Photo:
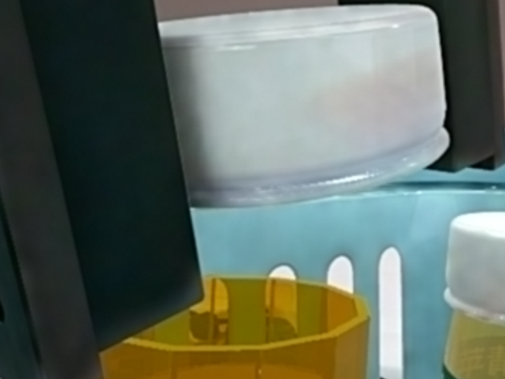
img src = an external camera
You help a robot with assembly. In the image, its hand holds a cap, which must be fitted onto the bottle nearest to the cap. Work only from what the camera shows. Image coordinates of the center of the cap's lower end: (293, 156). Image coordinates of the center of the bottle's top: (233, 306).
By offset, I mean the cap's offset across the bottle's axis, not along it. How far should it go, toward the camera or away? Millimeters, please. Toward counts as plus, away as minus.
+2 mm

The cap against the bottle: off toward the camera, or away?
away

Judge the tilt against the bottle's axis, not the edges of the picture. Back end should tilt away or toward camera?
away

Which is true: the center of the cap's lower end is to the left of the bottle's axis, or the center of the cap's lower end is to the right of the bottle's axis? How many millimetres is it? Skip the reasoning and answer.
6 mm right

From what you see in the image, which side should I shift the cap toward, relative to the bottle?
The left

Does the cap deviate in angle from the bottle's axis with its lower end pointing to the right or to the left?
Right

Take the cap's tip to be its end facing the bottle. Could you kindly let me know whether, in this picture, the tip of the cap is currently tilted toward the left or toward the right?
The tip is tilted toward the right.

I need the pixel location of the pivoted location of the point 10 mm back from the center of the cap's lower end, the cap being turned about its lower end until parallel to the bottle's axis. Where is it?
(298, 76)

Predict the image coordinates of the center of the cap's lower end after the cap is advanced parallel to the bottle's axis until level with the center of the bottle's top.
(285, 301)

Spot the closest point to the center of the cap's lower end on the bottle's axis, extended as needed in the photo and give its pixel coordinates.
(242, 154)
